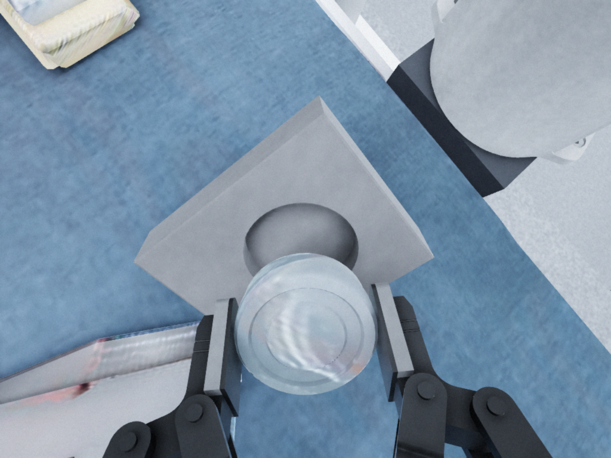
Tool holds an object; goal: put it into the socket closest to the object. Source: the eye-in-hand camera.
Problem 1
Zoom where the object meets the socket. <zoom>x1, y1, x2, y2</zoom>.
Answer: <zoom>180, 150, 470, 440</zoom>
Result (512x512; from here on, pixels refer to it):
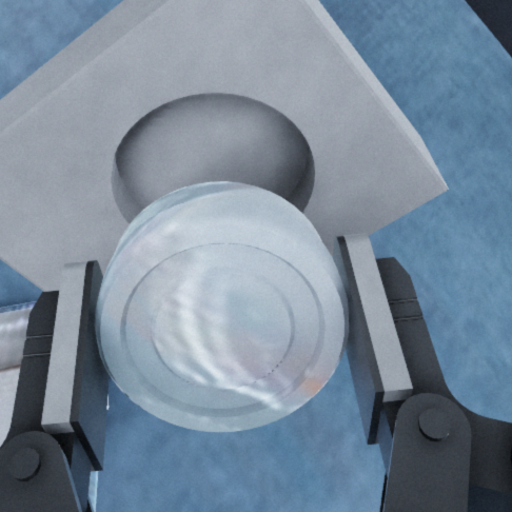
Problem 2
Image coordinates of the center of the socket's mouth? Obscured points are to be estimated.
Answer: (213, 181)
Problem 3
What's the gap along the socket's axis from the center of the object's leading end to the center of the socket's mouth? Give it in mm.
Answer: 37.2 mm
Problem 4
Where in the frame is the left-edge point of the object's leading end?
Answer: (113, 284)
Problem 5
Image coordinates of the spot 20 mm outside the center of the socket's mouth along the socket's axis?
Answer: (216, 228)
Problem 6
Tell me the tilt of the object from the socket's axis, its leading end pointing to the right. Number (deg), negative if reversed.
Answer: 0
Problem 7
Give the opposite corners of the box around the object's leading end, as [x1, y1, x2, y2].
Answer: [112, 179, 326, 367]
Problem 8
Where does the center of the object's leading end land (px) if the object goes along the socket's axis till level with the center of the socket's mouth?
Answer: (214, 183)
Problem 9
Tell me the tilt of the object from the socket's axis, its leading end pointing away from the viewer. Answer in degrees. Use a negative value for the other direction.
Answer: 14
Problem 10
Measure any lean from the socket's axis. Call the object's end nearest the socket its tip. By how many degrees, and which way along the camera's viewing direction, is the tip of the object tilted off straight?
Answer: 14° away from the camera
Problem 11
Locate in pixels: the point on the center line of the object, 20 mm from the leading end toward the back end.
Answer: (222, 328)
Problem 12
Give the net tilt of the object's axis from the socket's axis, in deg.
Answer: 14 degrees
